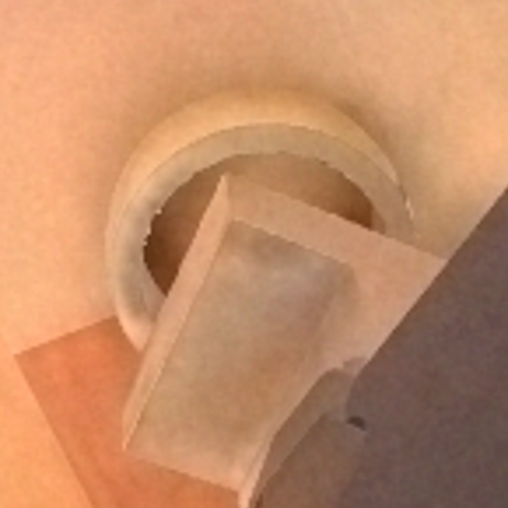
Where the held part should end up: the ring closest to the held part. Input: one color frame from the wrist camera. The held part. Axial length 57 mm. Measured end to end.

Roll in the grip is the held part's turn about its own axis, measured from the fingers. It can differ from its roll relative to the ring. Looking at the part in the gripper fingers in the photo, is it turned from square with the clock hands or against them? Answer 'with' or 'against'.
against
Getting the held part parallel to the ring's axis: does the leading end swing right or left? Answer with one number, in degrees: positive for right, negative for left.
-1
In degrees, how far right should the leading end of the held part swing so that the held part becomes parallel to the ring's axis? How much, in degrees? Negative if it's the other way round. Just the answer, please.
-1
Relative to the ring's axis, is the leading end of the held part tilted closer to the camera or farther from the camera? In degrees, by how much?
farther, 1 degree
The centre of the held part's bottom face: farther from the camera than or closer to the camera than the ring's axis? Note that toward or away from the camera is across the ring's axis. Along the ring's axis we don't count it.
closer
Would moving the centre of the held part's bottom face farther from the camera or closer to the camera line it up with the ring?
farther
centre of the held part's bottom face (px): (288, 327)
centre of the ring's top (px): (267, 272)
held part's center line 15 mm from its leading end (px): (299, 385)
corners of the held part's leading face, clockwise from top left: (224, 168), (454, 262), (346, 470), (122, 391)
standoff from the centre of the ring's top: 0.0233 m
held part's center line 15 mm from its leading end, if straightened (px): (302, 385)
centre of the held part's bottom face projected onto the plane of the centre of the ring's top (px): (269, 251)
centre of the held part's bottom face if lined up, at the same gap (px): (285, 349)
